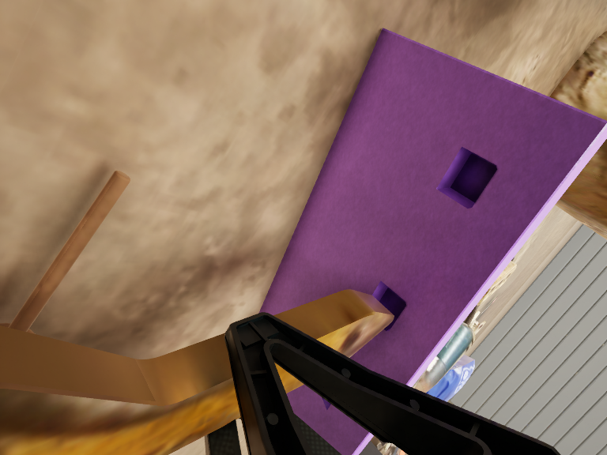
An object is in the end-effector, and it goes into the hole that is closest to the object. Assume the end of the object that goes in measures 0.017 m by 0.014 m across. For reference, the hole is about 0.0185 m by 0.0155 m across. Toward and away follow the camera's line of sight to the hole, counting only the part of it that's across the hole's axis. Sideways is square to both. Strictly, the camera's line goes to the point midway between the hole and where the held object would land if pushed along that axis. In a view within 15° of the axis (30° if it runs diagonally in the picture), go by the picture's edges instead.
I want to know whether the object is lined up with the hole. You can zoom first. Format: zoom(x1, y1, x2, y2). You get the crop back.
zoom(320, 240, 460, 380)
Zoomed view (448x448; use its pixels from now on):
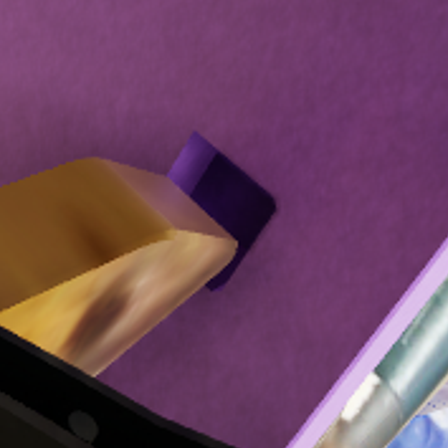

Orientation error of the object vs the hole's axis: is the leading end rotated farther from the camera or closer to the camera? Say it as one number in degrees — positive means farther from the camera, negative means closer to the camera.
-5.1

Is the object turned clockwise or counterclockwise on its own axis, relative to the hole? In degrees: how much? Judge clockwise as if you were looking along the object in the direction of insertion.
Counterclockwise, 1.3°

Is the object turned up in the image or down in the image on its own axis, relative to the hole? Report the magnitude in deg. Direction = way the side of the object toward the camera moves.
Up, 1.3°

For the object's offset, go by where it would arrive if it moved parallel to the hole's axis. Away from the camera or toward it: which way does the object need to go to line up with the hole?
away

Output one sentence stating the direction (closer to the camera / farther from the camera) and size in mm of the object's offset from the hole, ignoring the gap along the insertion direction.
The object is 2.6 mm closer to the camera.

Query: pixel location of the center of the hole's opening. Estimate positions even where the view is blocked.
(206, 213)

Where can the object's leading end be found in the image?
(204, 216)

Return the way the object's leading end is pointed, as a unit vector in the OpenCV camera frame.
[0.73, -0.13, 0.67]

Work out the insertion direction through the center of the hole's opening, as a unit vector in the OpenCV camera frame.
[0.67, -0.12, 0.74]

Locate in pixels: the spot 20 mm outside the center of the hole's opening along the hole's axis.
(127, 254)

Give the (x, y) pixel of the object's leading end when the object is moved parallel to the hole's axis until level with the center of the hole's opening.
(220, 208)

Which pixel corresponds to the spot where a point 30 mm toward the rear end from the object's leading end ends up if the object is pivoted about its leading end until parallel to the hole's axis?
(75, 283)
